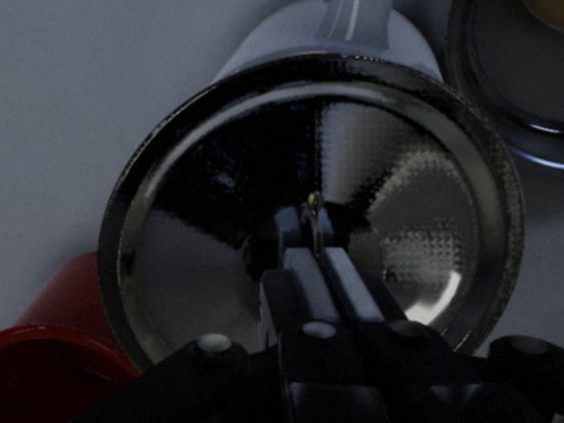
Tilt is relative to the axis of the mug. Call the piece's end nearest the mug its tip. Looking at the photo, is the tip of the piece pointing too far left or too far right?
It's pointing too far left.

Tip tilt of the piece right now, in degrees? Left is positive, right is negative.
+14°

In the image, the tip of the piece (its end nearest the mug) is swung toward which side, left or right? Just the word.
left

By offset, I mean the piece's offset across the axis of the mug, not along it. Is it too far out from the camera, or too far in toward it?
Too far out from the camera, 3.7 mm.

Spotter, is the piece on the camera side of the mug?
No

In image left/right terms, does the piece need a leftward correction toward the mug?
Yes

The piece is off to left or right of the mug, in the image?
Right

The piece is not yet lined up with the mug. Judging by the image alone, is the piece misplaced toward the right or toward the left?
Toward the right
